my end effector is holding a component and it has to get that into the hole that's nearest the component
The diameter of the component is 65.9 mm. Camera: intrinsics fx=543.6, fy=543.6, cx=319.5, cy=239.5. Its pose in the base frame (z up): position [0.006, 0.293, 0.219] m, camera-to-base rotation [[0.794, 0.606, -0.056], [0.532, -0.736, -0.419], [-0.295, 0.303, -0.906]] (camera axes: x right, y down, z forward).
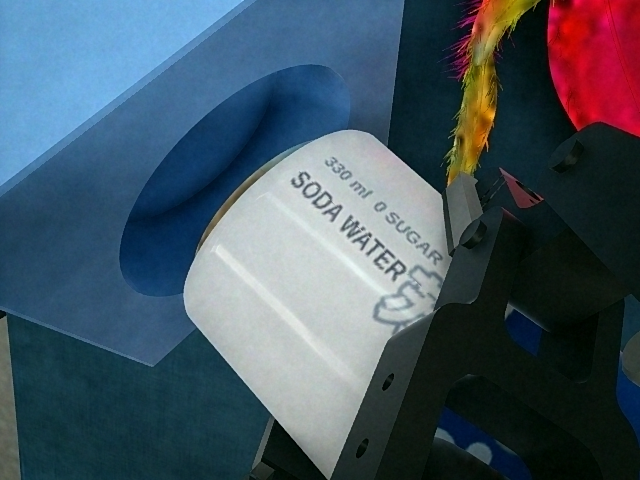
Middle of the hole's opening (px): (247,191)
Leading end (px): (269,213)
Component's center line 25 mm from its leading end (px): (334,279)
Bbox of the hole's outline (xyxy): [119, 64, 350, 296]
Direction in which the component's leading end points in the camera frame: [-0.68, -0.67, 0.29]
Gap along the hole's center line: 4 mm
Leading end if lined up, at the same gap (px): (258,201)
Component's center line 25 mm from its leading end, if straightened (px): (335,278)
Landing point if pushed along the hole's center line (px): (260,204)
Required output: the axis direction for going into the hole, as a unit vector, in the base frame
[-0.97, 0.00, -0.26]
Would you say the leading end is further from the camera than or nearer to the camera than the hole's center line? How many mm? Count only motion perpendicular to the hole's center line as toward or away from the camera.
11 mm further
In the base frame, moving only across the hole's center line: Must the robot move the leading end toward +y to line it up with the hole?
Yes
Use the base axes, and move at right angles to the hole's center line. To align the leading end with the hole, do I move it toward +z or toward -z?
+z
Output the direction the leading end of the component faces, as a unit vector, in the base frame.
[-0.96, 0.01, -0.27]
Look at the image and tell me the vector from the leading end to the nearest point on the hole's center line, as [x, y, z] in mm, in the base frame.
[-2.5, 5.2, 9.3]
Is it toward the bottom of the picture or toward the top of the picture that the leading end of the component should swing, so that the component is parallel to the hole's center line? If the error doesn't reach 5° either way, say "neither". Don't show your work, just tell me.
neither
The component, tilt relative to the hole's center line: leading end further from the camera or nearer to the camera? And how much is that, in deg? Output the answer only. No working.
0°
